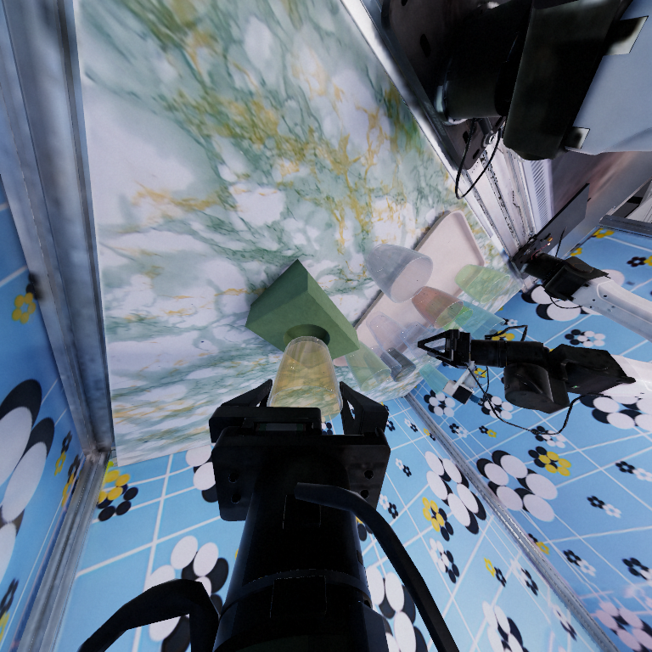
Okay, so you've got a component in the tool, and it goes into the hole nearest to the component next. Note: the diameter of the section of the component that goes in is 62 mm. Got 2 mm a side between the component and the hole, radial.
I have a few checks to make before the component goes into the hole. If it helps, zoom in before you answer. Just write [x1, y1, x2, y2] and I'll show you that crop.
[240, 270, 400, 430]
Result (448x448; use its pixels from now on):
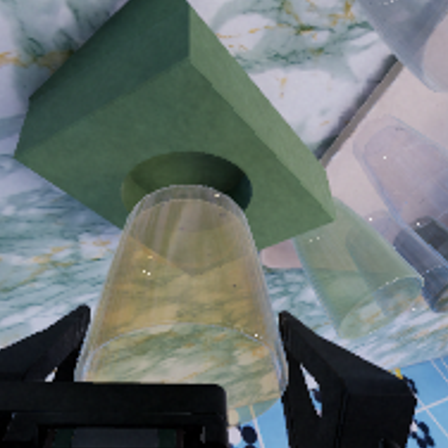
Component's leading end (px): [187, 227]
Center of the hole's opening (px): [187, 195]
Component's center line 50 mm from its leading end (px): [185, 317]
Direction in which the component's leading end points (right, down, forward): [-0.07, -0.60, 0.80]
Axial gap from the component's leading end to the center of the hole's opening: 24 mm
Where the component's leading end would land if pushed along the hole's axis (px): [187, 187]
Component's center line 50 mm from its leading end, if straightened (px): [186, 329]
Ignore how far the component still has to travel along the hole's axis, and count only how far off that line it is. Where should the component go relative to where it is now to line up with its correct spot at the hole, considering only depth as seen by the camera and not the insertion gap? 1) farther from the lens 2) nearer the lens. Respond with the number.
1
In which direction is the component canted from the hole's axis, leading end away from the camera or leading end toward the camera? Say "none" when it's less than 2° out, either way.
Away
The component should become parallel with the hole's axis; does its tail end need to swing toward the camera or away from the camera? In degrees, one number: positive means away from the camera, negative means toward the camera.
11
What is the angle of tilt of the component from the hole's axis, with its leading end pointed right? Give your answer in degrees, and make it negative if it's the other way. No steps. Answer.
1
